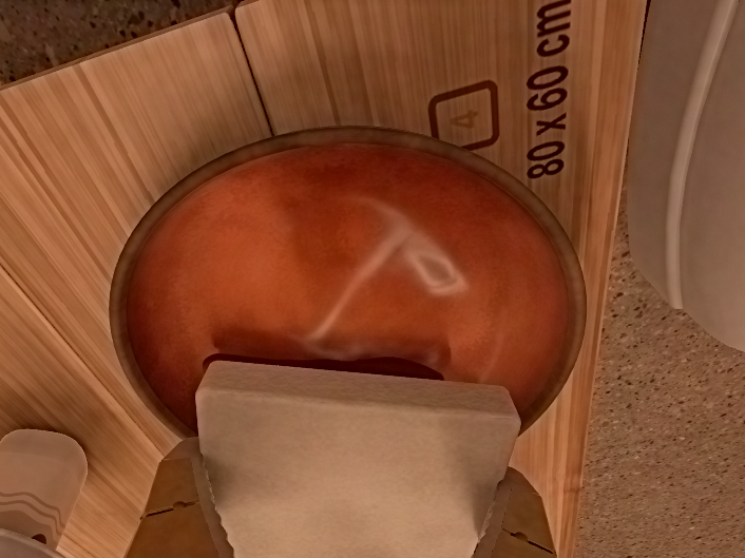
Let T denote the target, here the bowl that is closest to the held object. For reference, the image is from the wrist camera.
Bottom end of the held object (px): (350, 464)
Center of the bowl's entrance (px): (344, 368)
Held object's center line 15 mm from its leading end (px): (349, 494)
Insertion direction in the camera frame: [0.02, -0.73, 0.68]
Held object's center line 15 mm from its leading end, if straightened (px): (350, 500)
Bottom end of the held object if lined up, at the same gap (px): (342, 484)

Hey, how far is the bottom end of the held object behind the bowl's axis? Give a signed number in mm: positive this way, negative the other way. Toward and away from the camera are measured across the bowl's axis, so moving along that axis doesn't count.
-12.6

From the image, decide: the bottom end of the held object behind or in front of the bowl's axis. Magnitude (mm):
In front, 12.6 mm

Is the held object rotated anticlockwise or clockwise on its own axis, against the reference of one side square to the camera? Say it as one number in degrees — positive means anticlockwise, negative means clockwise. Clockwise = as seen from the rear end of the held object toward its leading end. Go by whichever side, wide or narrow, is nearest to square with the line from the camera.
-4

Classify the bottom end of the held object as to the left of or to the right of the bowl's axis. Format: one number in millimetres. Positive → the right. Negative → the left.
2.8

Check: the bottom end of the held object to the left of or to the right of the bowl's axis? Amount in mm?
Right, 2.8 mm

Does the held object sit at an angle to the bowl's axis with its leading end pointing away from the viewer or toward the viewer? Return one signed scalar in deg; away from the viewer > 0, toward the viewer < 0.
13

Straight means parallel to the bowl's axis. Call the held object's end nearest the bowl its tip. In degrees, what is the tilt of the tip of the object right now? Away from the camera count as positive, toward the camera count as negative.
+13°
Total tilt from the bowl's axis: 13°
